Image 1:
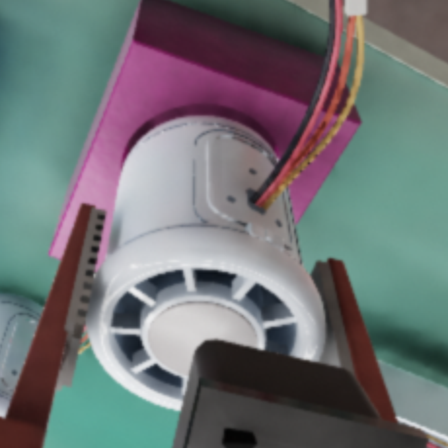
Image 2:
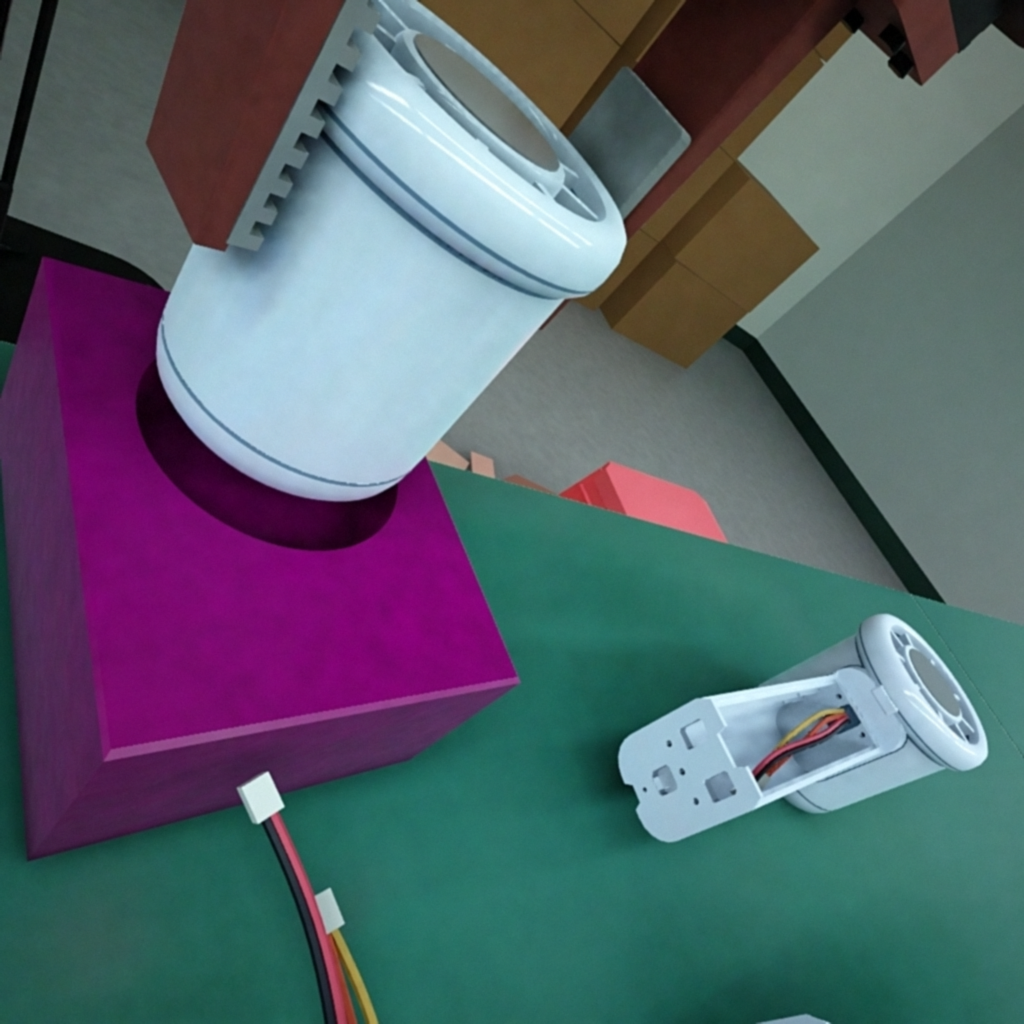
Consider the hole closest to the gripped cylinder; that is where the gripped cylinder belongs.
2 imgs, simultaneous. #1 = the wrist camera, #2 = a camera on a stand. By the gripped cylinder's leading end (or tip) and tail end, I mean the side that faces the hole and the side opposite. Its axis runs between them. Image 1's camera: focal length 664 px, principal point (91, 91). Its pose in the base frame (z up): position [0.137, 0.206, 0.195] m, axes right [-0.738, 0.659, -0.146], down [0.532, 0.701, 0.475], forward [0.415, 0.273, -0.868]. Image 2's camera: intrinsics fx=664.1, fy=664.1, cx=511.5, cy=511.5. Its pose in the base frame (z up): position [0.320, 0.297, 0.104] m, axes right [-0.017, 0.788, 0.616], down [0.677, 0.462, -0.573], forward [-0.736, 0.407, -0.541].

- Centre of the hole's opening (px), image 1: (200, 173)
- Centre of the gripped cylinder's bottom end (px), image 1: (201, 179)
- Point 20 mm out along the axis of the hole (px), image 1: (200, 212)
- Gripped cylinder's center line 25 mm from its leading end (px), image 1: (201, 231)
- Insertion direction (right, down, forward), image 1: [0.15, -0.48, 0.87]
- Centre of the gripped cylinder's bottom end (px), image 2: (291, 403)
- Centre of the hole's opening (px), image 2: (282, 437)
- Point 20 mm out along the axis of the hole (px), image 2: (329, 367)
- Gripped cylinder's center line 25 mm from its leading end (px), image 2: (355, 307)
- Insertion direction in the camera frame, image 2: [-0.62, 0.57, 0.54]
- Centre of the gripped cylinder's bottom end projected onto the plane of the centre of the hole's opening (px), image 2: (275, 426)
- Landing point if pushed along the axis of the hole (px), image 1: (201, 166)

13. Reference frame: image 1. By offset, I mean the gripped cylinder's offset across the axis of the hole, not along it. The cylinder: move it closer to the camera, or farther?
Farther

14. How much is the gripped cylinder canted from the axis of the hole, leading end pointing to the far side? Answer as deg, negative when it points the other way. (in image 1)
0
